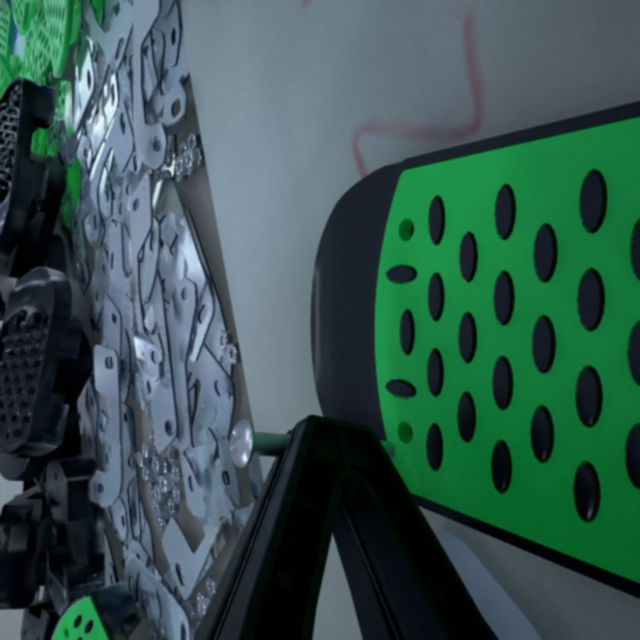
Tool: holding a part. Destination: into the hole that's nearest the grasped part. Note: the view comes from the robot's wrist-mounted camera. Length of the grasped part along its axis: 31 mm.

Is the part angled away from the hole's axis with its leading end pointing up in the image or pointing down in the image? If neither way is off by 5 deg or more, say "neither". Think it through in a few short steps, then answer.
Leading end at [389, 451]
30 mm back along its center line: [240, 442]
If it were straight, that would be at [245, 479]
The difference has a component of 37.3 px up in the image
At about 6.27 px/mm, that's 37.3 / 6.27 = 5.9 mm
Its rear end leans asin(5.9 / 30) = 11° that way, so its leading end points down in the image
=> Down

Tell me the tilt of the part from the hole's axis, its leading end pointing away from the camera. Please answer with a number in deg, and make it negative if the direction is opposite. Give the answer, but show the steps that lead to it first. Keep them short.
If it were straight, the part would be seen about 51° from end-on
It's seen about 55° from end-on
Its rear end leans 55 - 51 = 4° farther from the camera, so its leading end points closer to the camera
=> -4

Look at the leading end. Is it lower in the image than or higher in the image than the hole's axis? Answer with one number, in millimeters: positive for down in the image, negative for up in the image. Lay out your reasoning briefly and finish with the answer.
Leading end at [389, 451], hole at [405, 432]
Gap along the axis ≈ 4.5 mm
Pushed straight in, it lands at [407, 448]
Its miss has a component of 15.8 px down in the image
Scale that way ≈ 5.34 px/mm
Offset = 15.8 / 5.34 = 3.0 mm
=> 3.0
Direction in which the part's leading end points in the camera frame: [0.87, 0.15, 0.47]
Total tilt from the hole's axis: 12 deg
